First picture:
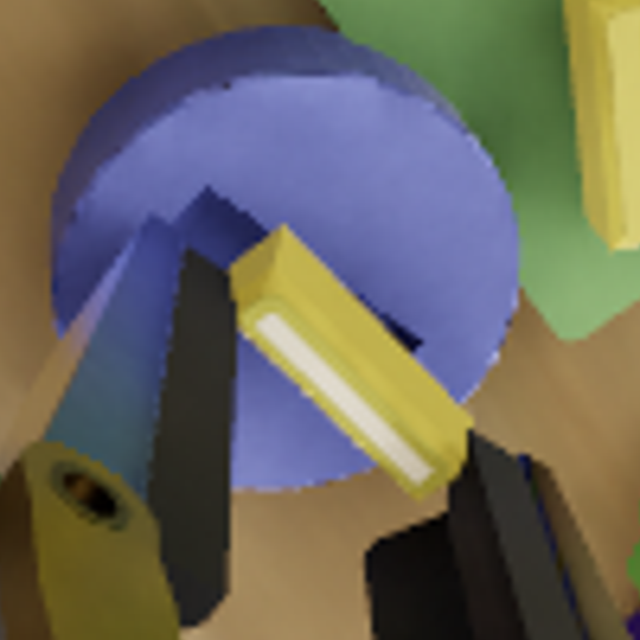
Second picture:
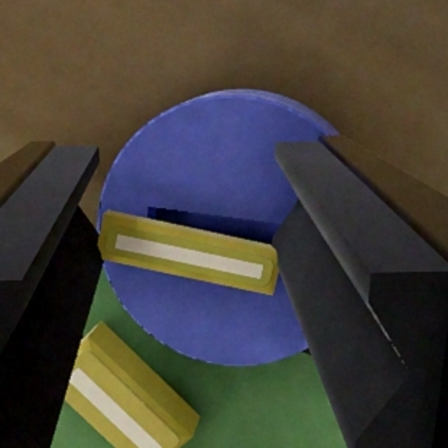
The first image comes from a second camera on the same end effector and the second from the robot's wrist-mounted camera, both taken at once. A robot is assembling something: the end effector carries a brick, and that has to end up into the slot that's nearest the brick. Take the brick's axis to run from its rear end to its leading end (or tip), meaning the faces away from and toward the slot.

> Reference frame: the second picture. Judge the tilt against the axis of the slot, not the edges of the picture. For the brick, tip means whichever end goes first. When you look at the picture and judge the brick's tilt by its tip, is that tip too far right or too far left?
The tip is too far left.
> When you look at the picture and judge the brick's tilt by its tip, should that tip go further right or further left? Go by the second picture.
The tip should go further right.
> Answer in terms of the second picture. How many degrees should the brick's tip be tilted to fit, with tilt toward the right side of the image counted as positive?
12°
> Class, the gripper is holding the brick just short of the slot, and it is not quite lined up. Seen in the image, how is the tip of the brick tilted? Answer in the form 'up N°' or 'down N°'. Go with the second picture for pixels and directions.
down 9°
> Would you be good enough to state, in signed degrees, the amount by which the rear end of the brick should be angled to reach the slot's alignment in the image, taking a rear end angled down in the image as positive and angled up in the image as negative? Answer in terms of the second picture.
+9°
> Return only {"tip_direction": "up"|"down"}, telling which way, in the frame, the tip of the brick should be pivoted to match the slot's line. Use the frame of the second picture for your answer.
{"tip_direction": "up"}
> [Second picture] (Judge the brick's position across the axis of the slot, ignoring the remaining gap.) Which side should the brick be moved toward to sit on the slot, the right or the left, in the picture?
right
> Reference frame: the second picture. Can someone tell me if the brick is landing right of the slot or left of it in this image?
It's landing left of it.
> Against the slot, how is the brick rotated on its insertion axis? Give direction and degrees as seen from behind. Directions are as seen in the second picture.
Clockwise 6°
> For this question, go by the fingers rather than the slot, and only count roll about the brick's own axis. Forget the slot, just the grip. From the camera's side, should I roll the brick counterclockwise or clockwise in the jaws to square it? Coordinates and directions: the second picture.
counterclockwise
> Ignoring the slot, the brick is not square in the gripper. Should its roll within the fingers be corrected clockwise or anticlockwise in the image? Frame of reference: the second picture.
Anticlockwise
